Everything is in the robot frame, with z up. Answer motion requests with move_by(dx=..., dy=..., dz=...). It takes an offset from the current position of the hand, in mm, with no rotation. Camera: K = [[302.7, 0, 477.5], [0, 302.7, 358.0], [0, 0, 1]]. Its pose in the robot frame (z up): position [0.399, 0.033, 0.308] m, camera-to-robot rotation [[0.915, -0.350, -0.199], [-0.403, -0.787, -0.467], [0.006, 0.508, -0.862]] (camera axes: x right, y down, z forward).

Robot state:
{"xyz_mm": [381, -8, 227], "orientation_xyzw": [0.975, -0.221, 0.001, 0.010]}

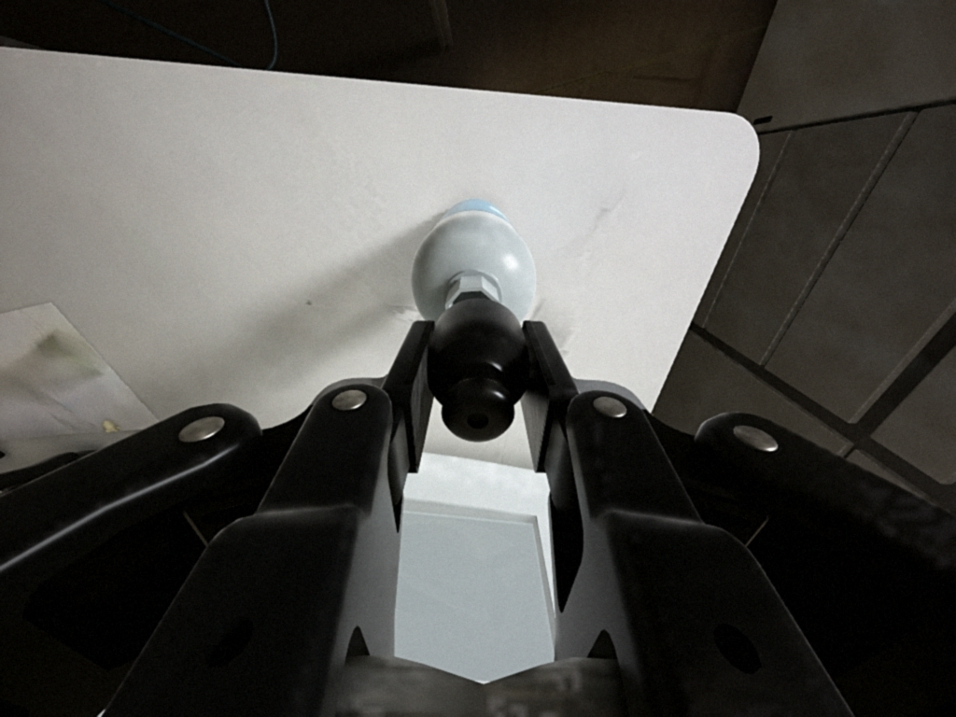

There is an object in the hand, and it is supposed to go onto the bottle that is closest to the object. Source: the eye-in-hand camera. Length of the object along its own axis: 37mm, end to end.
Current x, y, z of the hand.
[381, -8, 227]
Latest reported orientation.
[0.975, -0.221, 0.001, 0.010]
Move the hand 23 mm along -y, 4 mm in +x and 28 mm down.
move_by(dx=4, dy=-23, dz=-28)
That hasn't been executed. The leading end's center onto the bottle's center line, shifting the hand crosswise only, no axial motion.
move_by(dx=-3, dy=-2, dz=0)
